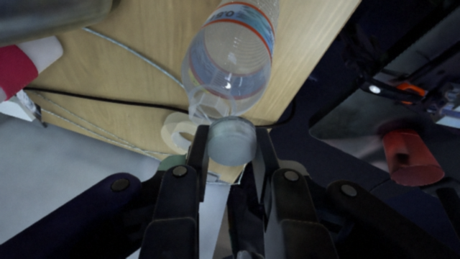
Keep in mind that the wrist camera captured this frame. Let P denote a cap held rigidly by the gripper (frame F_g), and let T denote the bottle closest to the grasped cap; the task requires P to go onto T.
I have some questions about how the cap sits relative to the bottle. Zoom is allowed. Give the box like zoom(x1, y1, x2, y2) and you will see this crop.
zoom(160, 70, 320, 230)
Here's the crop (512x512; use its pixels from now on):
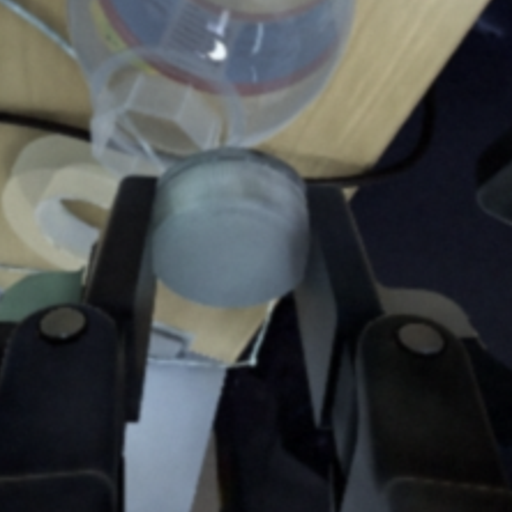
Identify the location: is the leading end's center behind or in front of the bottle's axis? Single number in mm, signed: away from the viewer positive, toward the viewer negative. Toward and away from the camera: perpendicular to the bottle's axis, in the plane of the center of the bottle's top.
2
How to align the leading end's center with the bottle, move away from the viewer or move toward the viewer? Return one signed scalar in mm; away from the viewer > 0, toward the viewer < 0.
-2
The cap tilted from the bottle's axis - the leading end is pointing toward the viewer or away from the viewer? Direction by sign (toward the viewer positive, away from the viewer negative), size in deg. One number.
-10
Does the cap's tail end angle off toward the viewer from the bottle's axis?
yes
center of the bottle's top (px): [149, 153]
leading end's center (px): [230, 209]
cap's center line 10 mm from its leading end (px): [230, 250]
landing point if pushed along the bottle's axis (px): [235, 192]
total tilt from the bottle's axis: 14°
